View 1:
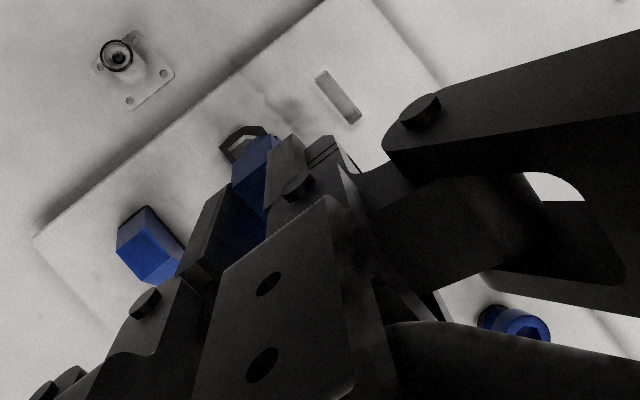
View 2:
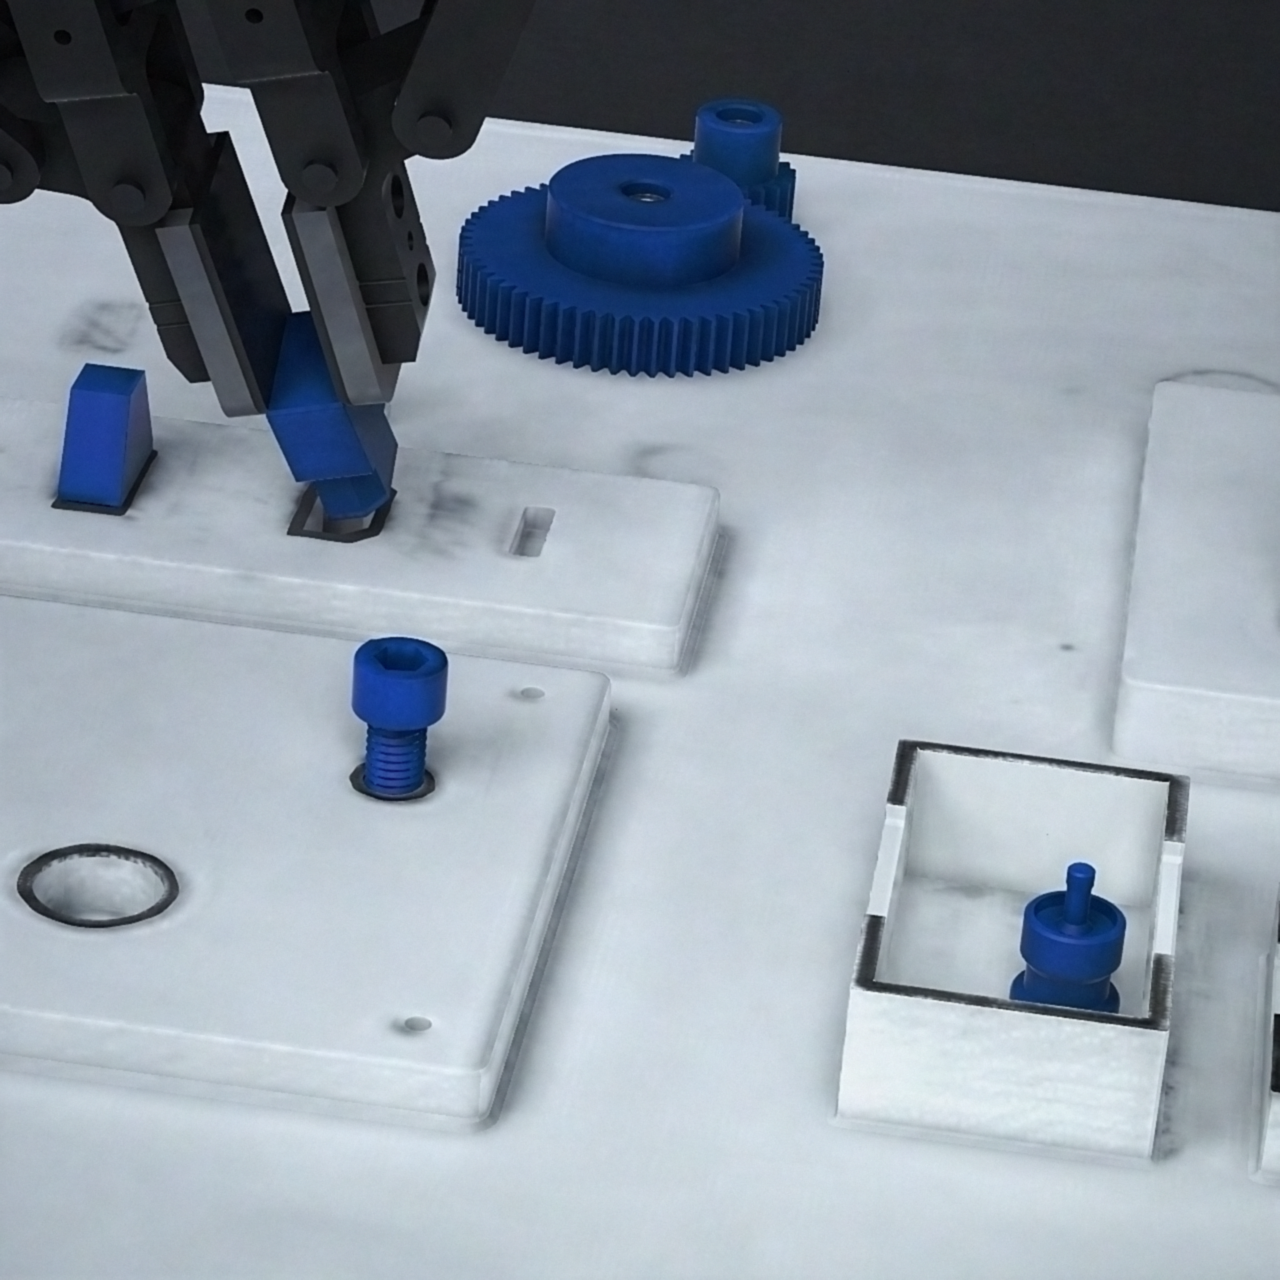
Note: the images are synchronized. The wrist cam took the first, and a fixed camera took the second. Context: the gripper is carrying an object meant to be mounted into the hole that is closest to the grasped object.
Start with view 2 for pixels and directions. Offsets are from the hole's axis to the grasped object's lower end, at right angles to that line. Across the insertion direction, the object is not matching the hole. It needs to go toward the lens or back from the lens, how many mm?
Back from the lens, 3 mm.
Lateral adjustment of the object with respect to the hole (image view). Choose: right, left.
Left
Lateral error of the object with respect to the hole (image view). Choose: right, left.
Right
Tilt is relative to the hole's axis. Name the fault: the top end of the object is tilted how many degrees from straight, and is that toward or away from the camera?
20.1 degrees toward the camera
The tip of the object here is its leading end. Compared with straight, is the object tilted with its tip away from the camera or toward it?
It's tilted with its tip away from the camera.
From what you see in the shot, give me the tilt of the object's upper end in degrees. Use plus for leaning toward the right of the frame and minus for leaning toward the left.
-19.4°
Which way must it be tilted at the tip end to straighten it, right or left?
left
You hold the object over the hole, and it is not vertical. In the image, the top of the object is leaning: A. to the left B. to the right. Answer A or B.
A
